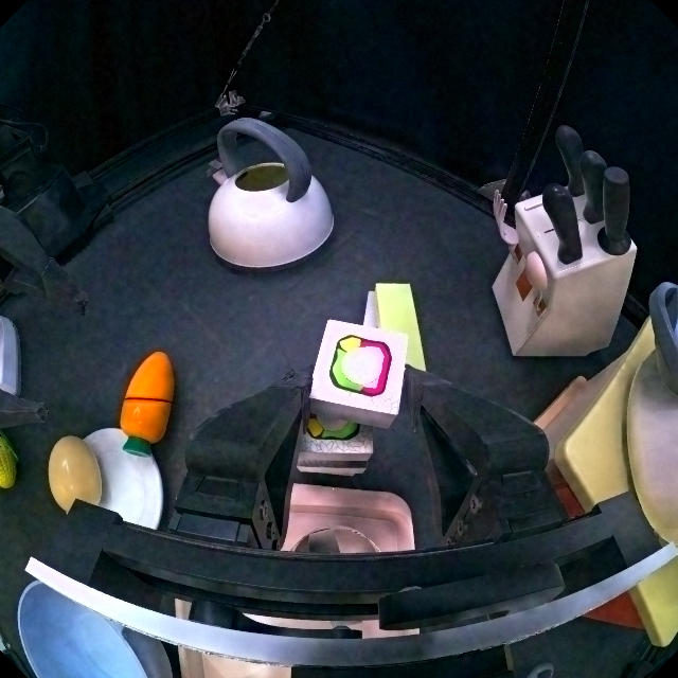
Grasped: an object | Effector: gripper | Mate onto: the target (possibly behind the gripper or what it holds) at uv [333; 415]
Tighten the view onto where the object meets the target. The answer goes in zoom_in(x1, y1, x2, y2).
zoom_in(190, 230, 430, 470)
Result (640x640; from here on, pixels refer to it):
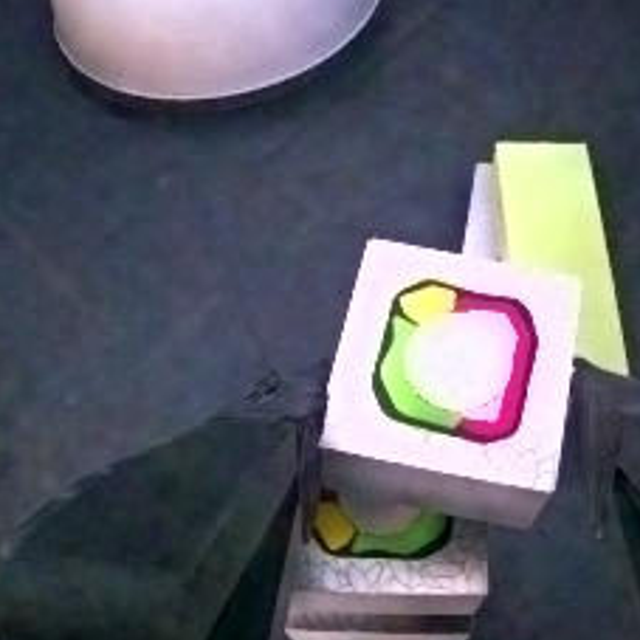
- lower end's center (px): (445, 412)
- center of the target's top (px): (382, 492)
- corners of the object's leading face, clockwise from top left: (369, 303), (557, 340), (529, 531), (321, 489)
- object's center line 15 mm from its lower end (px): (452, 378)
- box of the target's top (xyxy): [268, 395, 490, 595]
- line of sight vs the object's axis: 22°
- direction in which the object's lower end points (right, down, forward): [-0.02, 0.50, 0.87]
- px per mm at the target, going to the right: 5.6
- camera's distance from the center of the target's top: 15.1 cm
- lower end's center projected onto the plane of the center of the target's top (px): (444, 420)
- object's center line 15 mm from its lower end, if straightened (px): (451, 377)

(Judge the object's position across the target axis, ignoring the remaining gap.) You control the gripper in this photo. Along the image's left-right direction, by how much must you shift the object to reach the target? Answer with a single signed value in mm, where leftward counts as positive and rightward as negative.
+10 mm

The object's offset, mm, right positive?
10 mm

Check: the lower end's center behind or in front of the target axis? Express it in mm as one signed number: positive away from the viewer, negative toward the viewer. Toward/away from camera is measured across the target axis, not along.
+15

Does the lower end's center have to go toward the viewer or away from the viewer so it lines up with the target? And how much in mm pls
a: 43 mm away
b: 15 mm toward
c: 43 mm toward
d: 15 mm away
b

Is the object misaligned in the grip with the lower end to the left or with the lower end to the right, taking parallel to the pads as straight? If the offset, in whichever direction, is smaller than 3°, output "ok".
ok

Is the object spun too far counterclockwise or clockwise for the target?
Clockwise

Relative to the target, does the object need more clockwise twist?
No.
